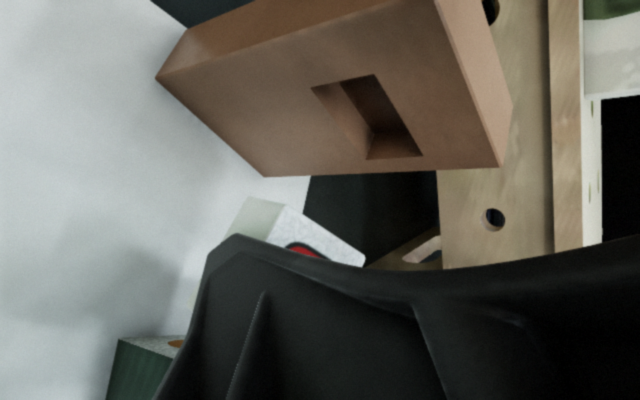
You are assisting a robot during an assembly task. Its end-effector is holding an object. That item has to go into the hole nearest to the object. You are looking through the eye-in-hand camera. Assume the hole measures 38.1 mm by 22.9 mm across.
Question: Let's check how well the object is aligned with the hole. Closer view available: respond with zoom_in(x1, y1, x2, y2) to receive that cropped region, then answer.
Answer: zoom_in(220, 10, 560, 350)
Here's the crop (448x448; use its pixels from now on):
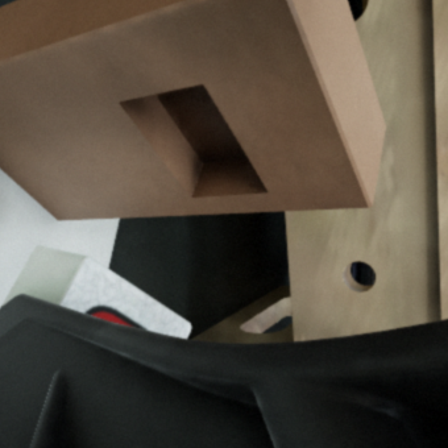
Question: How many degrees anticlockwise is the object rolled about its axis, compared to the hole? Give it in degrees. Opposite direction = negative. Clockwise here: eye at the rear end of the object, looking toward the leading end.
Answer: 9.2
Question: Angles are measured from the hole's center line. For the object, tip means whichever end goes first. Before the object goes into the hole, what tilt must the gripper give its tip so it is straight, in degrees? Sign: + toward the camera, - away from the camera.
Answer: -11.6°
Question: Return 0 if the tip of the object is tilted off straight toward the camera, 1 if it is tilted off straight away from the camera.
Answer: 0
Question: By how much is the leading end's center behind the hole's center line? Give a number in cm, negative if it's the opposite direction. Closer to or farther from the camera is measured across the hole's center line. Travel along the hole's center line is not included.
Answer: 1.05
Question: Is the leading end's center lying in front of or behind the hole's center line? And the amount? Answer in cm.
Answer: behind, 1.05 cm
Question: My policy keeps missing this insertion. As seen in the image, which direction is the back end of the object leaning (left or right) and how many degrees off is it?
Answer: Left, 6.6 degrees
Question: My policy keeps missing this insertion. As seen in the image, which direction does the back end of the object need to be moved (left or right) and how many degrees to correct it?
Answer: Right, 6.6 degrees
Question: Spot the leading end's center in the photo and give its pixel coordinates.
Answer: [116, 284]
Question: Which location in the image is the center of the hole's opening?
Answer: [196, 149]
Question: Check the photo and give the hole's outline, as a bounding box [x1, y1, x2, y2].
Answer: [117, 84, 268, 197]
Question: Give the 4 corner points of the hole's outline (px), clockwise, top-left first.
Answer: [117, 102], [203, 84], [268, 192], [191, 197]
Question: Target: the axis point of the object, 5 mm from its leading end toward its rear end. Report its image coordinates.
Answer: [107, 303]
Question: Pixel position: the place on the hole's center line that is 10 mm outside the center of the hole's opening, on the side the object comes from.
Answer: [185, 182]
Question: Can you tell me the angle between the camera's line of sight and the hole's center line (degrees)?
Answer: 53.9°
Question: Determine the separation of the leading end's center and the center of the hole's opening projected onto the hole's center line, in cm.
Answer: 3.58 cm
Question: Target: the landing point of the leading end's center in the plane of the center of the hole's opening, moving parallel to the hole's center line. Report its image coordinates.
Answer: [162, 163]
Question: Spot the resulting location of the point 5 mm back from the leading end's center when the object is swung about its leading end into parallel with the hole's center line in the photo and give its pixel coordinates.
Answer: [109, 303]
